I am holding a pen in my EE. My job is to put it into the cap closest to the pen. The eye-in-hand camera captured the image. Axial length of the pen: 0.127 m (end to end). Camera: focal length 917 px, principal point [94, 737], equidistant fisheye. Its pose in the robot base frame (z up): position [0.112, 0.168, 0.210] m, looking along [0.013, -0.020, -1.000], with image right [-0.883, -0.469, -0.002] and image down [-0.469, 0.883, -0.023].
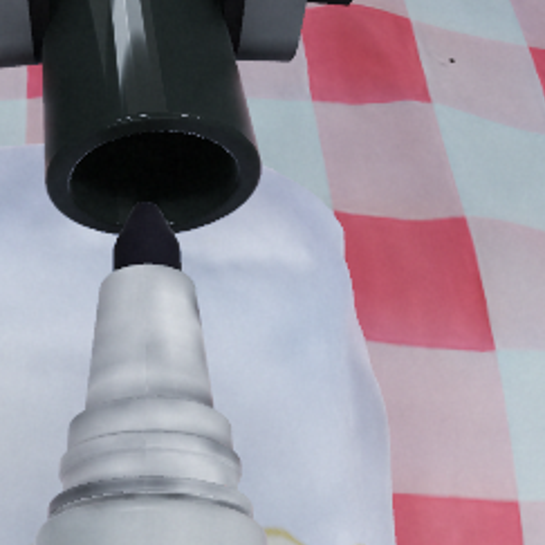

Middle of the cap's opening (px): [154, 182]
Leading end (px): [145, 206]
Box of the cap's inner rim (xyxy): [69, 132, 238, 225]
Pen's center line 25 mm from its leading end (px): [150, 509]
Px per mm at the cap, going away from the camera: 7.3
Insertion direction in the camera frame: [-0.07, -1.00, 0.02]
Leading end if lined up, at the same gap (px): [155, 193]
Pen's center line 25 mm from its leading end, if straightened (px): [178, 510]
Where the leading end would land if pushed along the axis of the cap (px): [144, 196]
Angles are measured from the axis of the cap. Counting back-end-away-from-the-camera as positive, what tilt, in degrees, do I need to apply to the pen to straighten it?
2 degrees
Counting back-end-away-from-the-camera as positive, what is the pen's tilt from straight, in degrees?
-2 degrees
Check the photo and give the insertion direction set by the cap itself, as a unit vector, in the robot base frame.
[0.53, -0.85, 0.00]
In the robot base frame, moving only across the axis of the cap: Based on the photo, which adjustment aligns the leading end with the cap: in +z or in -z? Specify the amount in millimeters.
+z, 1.9 mm
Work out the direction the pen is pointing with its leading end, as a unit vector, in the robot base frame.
[0.47, -0.88, -0.02]
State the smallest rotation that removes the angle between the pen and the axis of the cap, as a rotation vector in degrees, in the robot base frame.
[-1, -1, 4]
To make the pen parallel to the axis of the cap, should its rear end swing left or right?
Right
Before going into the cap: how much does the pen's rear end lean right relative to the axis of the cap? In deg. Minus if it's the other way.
-4
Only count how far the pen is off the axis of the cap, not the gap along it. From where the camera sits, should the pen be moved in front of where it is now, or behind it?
in front
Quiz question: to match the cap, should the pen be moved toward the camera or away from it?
Toward it
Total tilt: 5°
